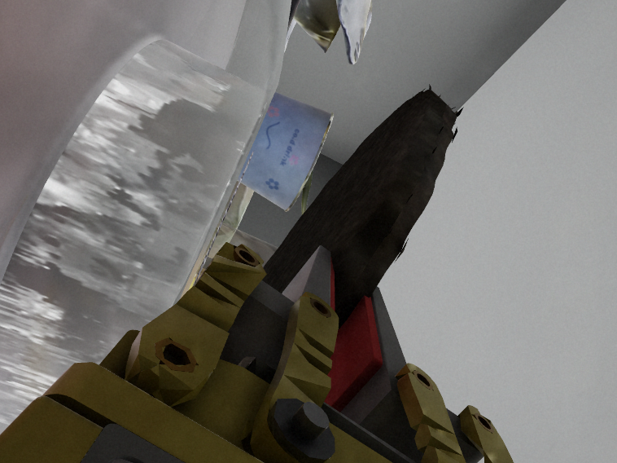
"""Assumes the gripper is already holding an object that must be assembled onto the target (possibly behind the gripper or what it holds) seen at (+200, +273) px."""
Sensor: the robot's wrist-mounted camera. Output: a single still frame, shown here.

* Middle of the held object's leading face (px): (289, 257)
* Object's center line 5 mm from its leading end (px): (297, 262)
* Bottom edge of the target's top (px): (144, 398)
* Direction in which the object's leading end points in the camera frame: [-0.79, -0.58, -0.22]
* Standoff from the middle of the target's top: 37 mm
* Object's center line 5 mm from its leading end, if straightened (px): (298, 260)
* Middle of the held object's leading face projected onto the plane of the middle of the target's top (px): (220, 227)
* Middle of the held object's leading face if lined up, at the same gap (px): (267, 300)

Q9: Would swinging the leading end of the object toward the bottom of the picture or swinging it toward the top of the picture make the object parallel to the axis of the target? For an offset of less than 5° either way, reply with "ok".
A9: Down
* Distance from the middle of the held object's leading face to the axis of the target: 27 mm
